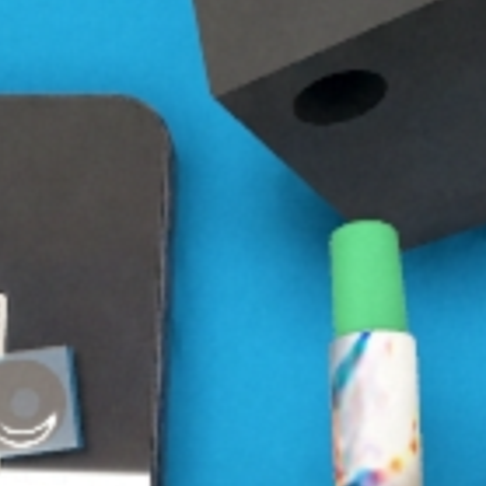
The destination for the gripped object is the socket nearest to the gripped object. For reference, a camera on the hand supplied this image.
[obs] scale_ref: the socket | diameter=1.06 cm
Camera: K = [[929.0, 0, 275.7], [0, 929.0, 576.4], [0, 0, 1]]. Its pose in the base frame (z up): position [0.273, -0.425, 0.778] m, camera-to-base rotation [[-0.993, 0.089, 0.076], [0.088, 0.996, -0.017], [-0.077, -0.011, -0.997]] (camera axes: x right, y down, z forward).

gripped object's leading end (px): [363, 231]
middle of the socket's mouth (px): [339, 98]
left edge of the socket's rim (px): [292, 111]
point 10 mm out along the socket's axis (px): [356, 187]
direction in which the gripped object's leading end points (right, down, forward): [-0.04, -1.00, 0.01]
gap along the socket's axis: 15.6 mm
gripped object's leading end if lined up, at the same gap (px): [366, 236]
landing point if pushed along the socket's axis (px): [336, 90]
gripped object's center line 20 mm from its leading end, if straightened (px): [398, 412]
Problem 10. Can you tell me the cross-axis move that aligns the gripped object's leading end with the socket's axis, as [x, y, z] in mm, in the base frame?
[-0.3, 0.0, -1.8]
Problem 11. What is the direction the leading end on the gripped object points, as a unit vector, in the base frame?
[-0.05, -1.00, 0.00]
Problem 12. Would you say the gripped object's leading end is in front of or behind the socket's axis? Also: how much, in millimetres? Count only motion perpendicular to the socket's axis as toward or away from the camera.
in front, 1.8 mm
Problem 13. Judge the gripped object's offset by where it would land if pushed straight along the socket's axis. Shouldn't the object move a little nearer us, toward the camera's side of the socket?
No
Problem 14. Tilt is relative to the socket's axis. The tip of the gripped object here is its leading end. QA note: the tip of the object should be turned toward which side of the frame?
Left
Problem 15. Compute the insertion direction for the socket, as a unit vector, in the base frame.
[0.10, -1.00, 0.00]
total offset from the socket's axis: 1.8 mm
